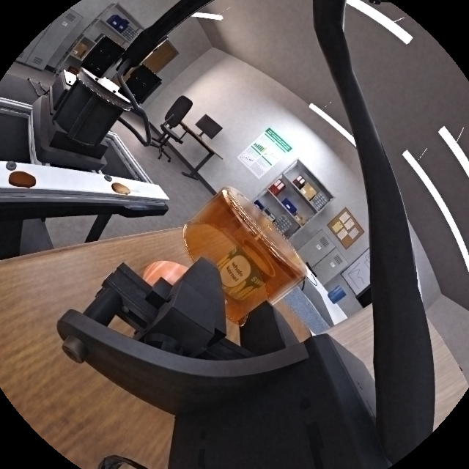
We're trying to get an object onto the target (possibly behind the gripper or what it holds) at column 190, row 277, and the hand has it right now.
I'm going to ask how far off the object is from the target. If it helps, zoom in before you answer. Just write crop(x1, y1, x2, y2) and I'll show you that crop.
crop(120, 230, 300, 410)
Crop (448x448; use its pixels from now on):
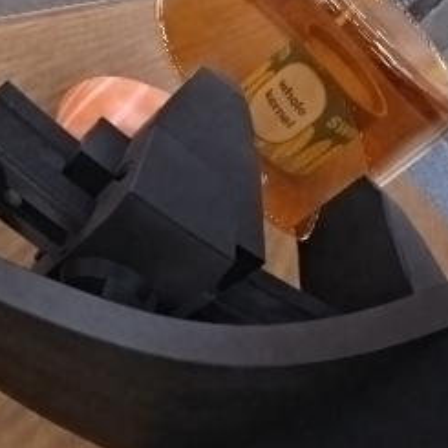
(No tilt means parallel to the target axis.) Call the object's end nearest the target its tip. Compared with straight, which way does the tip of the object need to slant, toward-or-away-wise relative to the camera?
Toward the camera
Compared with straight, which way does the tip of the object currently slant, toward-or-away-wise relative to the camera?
Away from the camera
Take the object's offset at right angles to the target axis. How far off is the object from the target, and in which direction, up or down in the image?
12 mm down
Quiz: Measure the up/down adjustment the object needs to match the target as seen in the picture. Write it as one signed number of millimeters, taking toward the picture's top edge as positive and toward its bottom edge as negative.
+12 mm
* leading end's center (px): (274, 84)
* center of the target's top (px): (175, 118)
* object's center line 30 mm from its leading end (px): (351, 15)
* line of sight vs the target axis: 57°
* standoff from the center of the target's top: 35 mm
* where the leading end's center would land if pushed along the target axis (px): (196, 150)
